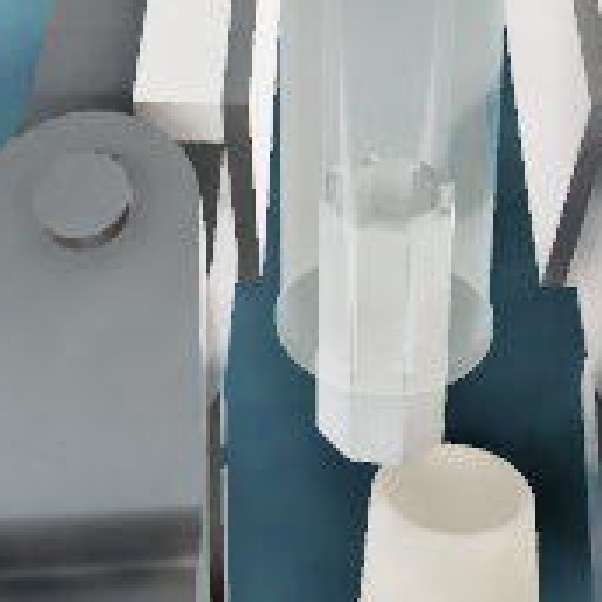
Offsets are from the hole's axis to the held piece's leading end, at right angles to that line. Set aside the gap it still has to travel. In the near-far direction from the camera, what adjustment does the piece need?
Move it nearer the camera.
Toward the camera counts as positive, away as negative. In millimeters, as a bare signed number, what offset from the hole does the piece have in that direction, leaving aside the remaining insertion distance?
-4
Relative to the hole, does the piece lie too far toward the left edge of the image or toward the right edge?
It lies too far toward the left edge.
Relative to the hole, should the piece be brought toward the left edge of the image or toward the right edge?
It should be brought toward the right edge.
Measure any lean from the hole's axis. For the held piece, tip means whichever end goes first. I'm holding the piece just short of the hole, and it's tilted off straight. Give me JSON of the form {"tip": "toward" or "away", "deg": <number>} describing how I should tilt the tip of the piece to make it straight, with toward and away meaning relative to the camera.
{"tip": "toward", "deg": 10}
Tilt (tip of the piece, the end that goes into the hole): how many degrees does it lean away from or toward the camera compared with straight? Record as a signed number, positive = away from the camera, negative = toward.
10°
